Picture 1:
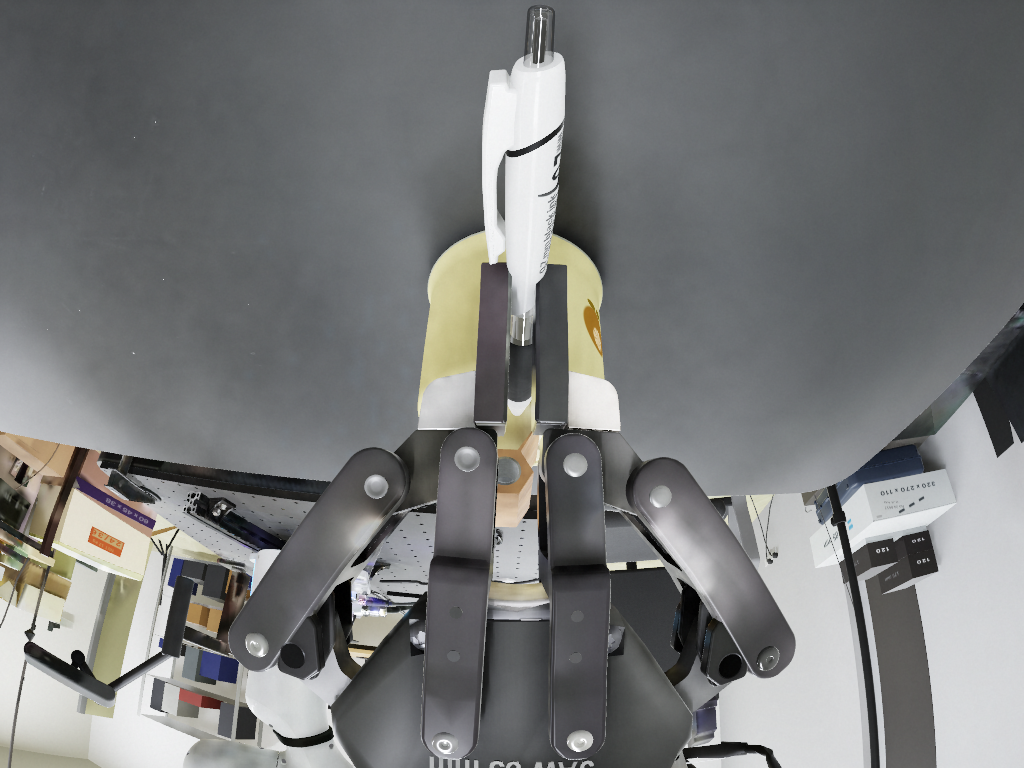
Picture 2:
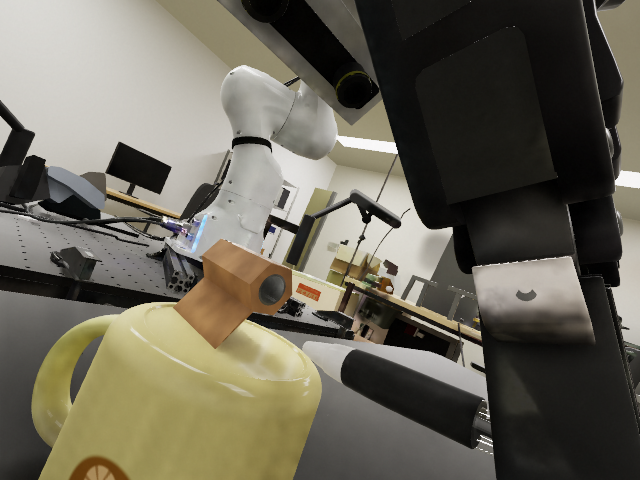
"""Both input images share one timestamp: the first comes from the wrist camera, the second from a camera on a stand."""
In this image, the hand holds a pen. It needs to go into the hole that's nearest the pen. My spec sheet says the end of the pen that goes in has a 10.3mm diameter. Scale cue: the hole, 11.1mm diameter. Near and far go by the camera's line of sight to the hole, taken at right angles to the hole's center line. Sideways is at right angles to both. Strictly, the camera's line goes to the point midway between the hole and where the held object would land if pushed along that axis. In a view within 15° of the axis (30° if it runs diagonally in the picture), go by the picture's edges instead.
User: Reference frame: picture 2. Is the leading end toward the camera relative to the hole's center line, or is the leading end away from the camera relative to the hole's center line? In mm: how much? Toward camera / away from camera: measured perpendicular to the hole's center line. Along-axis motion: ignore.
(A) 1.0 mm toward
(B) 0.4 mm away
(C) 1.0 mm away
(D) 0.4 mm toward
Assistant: A
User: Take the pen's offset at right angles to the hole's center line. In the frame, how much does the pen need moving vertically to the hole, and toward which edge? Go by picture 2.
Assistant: 10.4 mm, toward the top edge
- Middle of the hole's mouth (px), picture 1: x=505, y=470
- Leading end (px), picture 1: x=516, y=411
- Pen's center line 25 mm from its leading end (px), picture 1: x=518, y=378
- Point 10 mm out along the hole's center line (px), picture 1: x=505, y=459
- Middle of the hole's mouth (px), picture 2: x=272, y=289
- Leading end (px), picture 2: x=306, y=347
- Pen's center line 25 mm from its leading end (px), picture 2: x=370, y=375
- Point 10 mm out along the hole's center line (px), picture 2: x=288, y=298
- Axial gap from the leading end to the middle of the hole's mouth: 29.6 mm
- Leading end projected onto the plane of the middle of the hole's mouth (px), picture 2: x=255, y=311
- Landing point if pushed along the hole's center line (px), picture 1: x=514, y=449
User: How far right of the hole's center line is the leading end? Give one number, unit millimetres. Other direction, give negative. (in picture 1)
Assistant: 3.7
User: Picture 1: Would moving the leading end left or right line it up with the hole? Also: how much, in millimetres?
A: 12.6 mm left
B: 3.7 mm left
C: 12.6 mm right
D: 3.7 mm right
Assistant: B
